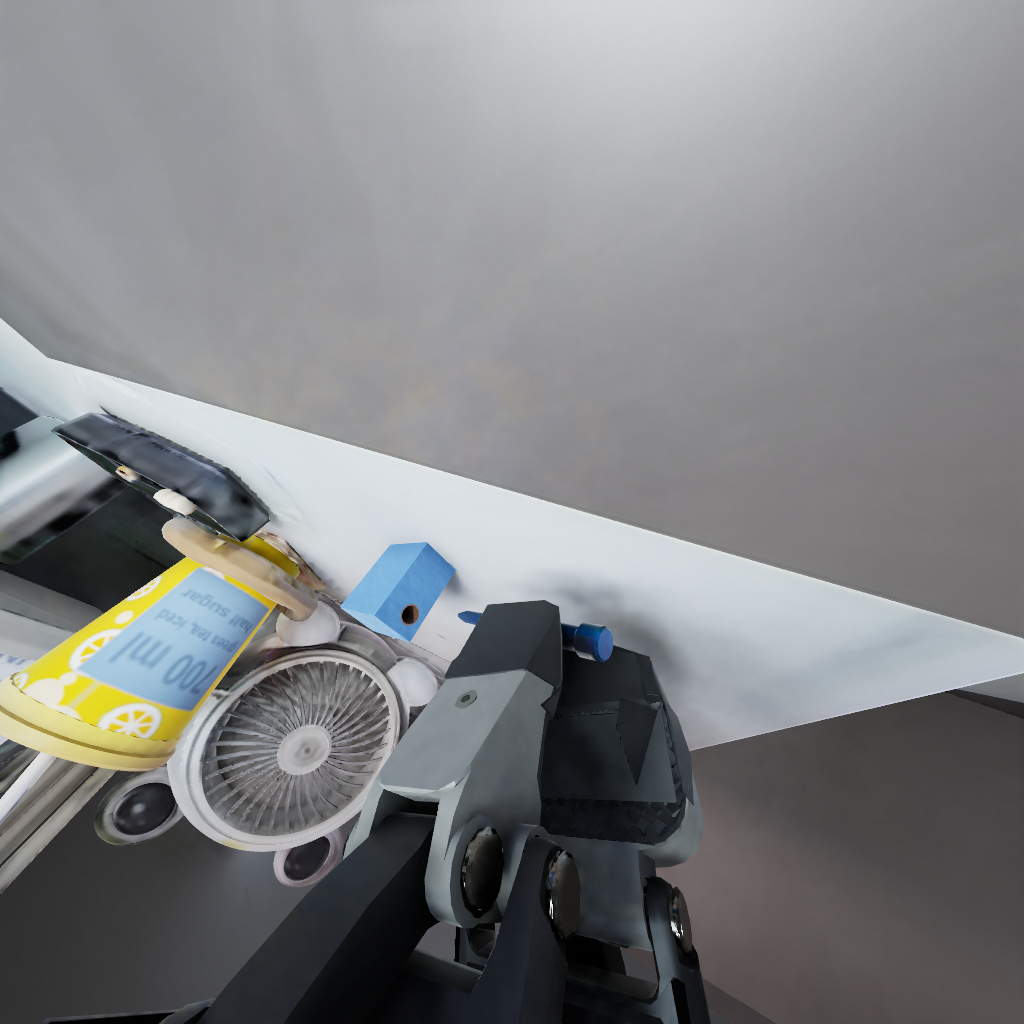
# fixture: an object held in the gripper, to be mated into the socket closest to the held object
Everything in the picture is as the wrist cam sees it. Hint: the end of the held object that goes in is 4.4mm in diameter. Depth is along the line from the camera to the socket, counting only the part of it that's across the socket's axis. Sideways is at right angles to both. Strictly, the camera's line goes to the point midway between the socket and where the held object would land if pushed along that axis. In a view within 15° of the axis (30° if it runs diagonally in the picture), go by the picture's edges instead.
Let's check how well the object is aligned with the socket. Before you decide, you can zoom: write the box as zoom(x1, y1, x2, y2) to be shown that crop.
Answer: zoom(380, 540, 510, 670)
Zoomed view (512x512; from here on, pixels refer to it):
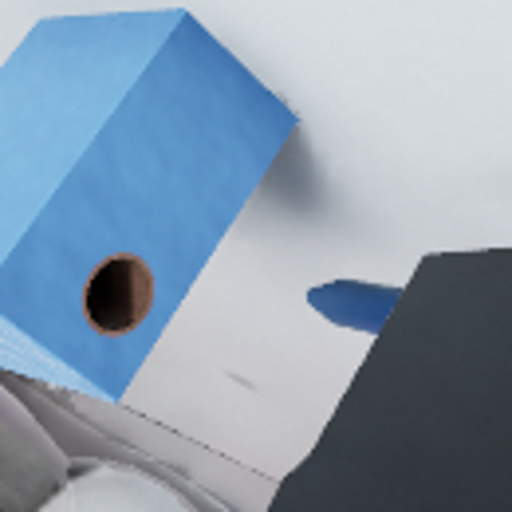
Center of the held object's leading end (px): (313, 296)
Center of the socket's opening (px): (118, 294)
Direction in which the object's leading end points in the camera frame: [-0.72, 0.08, 0.69]
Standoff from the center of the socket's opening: 28.9 mm
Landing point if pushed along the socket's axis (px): (140, 265)
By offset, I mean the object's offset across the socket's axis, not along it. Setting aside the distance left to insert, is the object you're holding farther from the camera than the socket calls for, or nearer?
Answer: Farther
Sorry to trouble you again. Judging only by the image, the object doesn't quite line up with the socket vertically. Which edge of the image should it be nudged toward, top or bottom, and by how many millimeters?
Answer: Bottom, 3.1 mm
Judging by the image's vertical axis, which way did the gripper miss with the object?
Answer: Up
